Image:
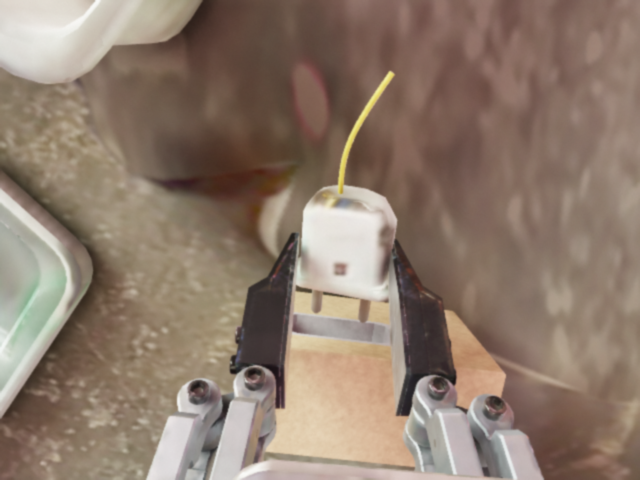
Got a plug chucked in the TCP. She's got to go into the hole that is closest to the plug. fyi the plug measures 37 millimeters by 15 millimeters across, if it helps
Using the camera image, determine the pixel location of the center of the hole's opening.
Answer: (338, 328)

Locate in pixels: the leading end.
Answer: (339, 316)

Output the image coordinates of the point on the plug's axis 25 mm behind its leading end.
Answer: (345, 262)

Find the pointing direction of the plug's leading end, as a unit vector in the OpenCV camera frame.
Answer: [-0.06, 0.81, 0.58]

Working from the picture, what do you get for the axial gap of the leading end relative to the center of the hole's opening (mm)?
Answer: 4.5

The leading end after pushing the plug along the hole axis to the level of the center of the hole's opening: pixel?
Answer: (337, 327)

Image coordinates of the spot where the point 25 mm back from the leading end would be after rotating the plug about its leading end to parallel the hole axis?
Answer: (349, 251)

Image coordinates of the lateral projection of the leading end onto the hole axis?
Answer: (340, 316)

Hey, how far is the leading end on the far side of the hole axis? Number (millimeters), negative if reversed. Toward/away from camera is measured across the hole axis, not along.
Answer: 0.2

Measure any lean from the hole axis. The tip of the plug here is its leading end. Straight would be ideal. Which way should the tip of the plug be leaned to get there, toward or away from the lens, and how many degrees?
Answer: Toward the lens, 23.9°

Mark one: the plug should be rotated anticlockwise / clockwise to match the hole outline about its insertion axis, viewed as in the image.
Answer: anticlockwise

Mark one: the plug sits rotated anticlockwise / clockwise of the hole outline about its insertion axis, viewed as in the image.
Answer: clockwise

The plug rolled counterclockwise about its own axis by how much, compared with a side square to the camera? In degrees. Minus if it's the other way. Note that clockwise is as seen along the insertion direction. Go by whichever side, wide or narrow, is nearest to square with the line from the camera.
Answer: -6.8

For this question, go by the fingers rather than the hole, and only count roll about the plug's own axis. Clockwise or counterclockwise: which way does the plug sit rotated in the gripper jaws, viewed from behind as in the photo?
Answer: Clockwise

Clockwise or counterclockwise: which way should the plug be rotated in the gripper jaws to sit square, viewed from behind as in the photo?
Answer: Counterclockwise
